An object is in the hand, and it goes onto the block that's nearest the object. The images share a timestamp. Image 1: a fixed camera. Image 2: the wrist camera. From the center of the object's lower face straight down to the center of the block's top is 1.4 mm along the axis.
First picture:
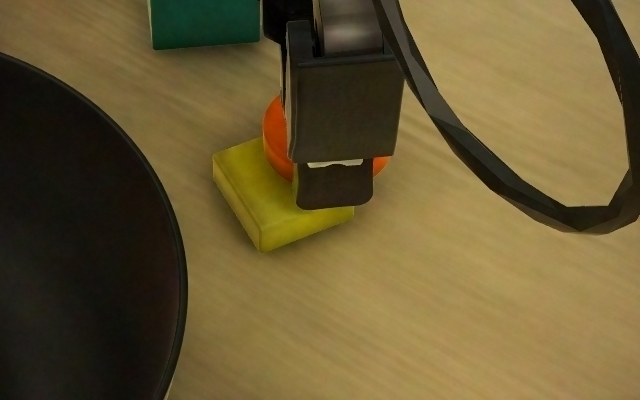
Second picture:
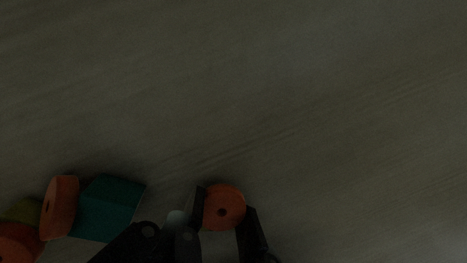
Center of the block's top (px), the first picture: x=283, y=173
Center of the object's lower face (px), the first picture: x=328, y=146
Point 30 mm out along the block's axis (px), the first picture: x=285, y=100
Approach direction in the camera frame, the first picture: [-0.03, 0.64, 0.77]
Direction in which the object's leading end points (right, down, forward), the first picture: [0.01, 0.68, 0.73]
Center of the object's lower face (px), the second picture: x=221, y=202
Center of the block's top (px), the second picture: x=221, y=217
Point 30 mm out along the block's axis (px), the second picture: x=226, y=252
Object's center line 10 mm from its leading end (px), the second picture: x=221, y=212
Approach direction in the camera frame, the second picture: [-0.18, -0.32, 0.93]
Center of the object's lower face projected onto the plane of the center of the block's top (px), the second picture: x=220, y=201
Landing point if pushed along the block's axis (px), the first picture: x=328, y=149
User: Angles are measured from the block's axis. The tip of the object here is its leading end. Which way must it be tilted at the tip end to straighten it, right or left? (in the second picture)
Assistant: left
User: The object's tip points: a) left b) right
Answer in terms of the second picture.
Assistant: b
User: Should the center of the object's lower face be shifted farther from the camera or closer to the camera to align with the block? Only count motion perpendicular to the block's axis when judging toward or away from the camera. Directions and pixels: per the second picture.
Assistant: Farther
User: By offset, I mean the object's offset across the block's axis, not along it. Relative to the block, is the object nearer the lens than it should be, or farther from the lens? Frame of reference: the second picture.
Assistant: Nearer
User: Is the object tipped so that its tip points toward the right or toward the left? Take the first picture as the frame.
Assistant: Its tip points toward the right.
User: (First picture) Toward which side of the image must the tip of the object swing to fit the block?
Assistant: Left
